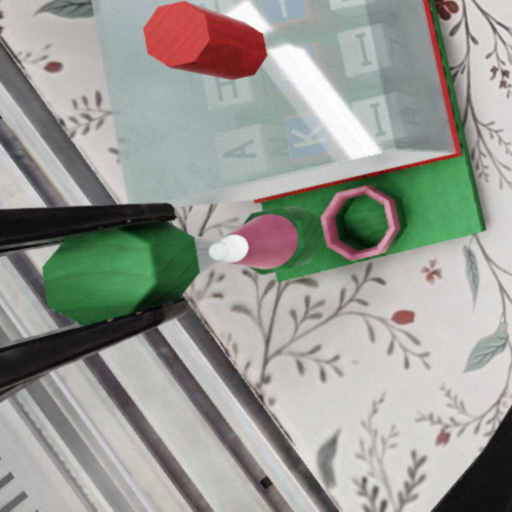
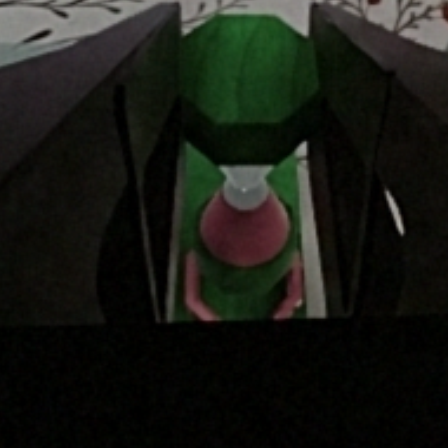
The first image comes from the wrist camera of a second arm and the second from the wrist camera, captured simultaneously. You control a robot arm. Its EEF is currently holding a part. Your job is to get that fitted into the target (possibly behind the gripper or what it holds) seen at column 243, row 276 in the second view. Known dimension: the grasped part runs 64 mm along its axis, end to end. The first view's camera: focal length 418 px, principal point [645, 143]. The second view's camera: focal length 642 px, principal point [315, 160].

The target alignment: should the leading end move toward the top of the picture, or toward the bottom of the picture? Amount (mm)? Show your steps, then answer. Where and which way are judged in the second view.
Leading end at [244, 250], target at [243, 276]
Gap along the axis ≈ 32.7 mm
Pushed straight in, it lands at [242, 285]
Its miss has a component of 8.3 px toward the bottom of the picture
Scale that way ≈ 3.57 px/mm
Offset = 8.3 / 3.57 = 2.3 mm
Final answer: 2.3 mm up

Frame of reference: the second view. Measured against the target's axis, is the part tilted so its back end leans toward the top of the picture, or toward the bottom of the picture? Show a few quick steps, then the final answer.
Leading end at [244, 250]
50 mm back along its center line: [246, 119]
If it were straight, that would be at [250, 157]
The difference has a component of 39.4 px toward the top of the picture
At about 5.51 px/mm, that's 39.4 / 5.51 = 7.2 mm
Its back end leans asin(7.2 / 50) = 8° that way, so its leading end points toward the bottom of the picture
Final answer: Up
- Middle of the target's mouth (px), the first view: [357, 223]
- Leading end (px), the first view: [292, 236]
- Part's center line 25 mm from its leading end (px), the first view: [238, 247]
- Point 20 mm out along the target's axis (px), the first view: [324, 230]
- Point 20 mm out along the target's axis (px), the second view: [245, 256]
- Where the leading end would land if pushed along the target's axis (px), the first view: [352, 223]
